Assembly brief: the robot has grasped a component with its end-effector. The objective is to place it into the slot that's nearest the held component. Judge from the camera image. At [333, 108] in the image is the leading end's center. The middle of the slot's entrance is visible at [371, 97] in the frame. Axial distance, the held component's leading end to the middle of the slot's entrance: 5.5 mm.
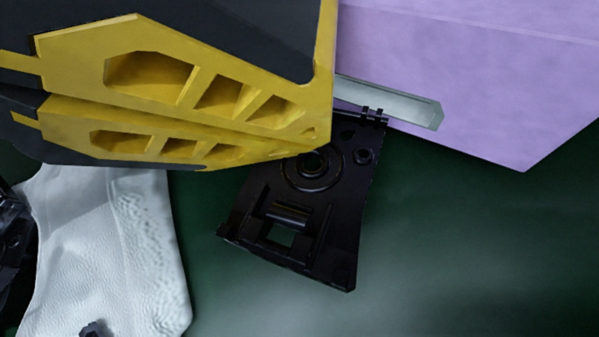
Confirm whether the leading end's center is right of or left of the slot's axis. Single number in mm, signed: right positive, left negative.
-8.4
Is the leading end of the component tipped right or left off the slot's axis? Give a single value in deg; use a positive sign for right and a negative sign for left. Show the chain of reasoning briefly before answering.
Leading end at [333, 108]
50 mm back along its center line: [274, 249]
If it were straight, that would be at [244, 232]
The difference has a component of 33.9 px right
At about 3.84 px/mm, that's 33.9 / 3.84 = 8.8 mm
Its tail end leans asin(8.8 / 50) = 10° that way, so its leading end points left
Answer: -10
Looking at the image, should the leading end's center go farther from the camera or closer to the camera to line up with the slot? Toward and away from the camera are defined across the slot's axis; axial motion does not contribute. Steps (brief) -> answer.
Leading end at [333, 108], slot at [371, 97]
Gap along the axis ≈ 5.5 mm
Pushed straight in, it lands at [340, 98]
Its miss has a component of 17.9 px farther from the camera
Scale that way ≈ 2.18 px/mm
Offset = 17.9 / 2.18 = 8.2 mm
Answer: Closer
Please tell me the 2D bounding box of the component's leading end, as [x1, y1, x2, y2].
[285, 92, 388, 127]
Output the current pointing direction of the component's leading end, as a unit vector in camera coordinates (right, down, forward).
[0.37, -0.83, 0.42]
